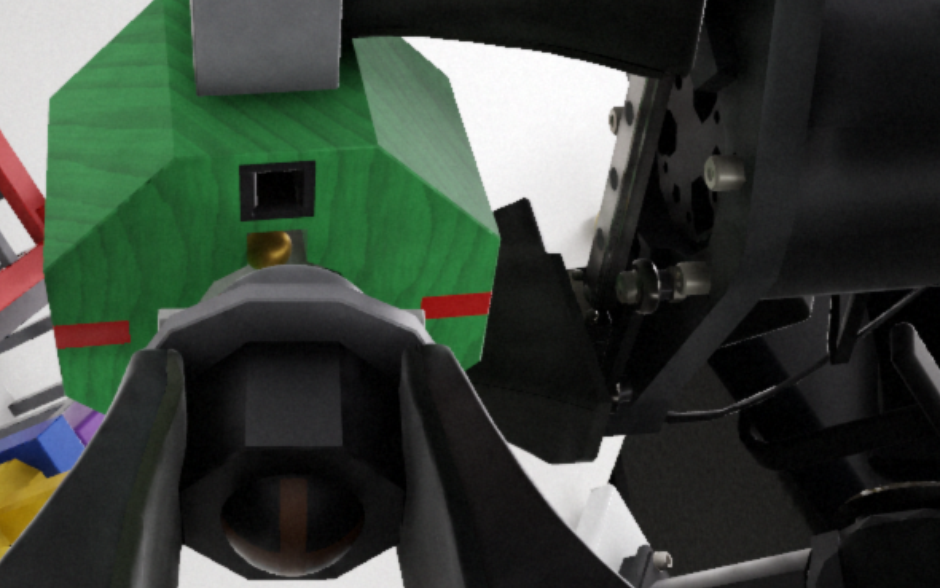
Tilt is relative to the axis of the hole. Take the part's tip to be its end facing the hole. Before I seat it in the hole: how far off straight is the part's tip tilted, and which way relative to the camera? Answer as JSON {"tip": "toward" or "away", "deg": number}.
{"tip": "away", "deg": 2}

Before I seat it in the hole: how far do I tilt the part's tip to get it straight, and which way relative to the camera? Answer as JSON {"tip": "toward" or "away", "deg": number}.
{"tip": "toward", "deg": 2}

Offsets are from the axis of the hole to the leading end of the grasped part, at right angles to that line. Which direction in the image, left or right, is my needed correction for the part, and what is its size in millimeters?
Left, 1.9 mm

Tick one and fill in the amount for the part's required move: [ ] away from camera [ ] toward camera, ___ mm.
Away from camera, 15.6 mm

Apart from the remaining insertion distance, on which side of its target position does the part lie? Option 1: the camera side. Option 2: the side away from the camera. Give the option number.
1

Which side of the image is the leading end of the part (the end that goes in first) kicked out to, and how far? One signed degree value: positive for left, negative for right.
-6°

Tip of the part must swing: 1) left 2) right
1
